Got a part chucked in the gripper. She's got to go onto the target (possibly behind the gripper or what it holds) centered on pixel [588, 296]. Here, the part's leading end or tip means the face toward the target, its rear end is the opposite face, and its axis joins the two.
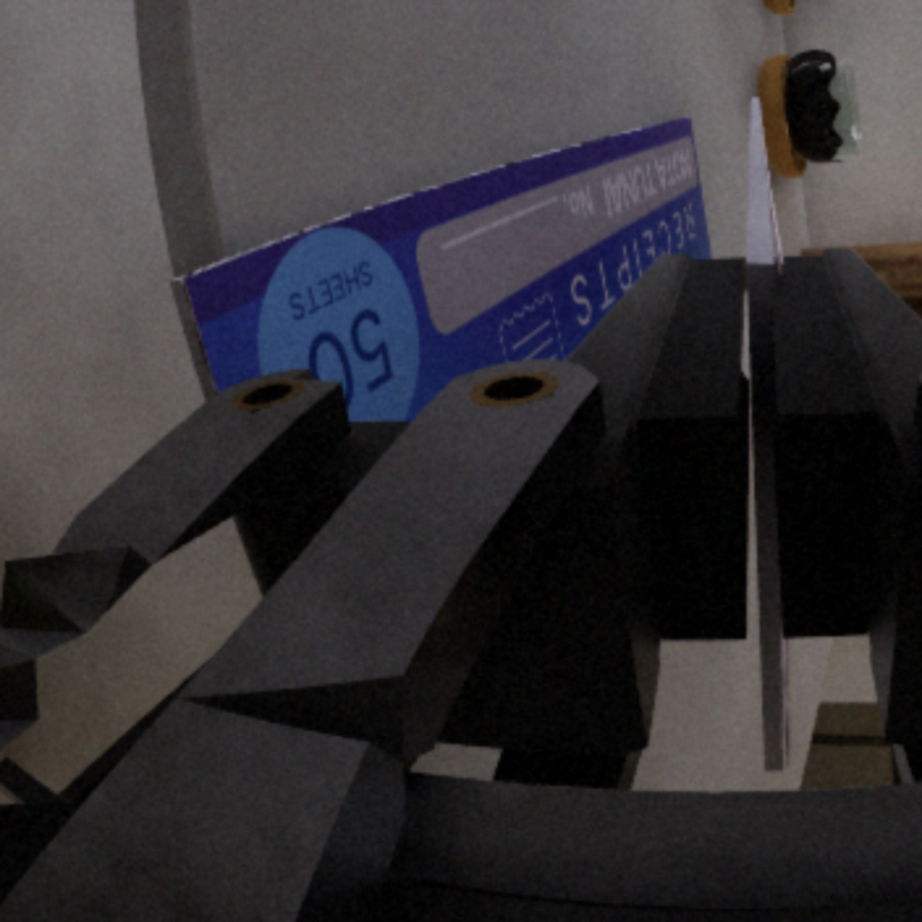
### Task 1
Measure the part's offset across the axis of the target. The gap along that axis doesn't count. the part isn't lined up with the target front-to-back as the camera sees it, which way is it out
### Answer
back, away from the camera

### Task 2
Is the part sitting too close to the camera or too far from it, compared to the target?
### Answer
Too far

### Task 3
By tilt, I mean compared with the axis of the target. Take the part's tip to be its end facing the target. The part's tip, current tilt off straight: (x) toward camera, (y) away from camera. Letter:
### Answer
x

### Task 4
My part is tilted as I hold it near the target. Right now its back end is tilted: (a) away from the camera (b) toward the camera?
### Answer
a

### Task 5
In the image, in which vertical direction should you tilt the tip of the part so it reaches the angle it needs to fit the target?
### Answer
Down

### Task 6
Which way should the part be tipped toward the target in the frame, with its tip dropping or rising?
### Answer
dropping

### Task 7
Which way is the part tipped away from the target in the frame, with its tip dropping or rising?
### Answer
rising
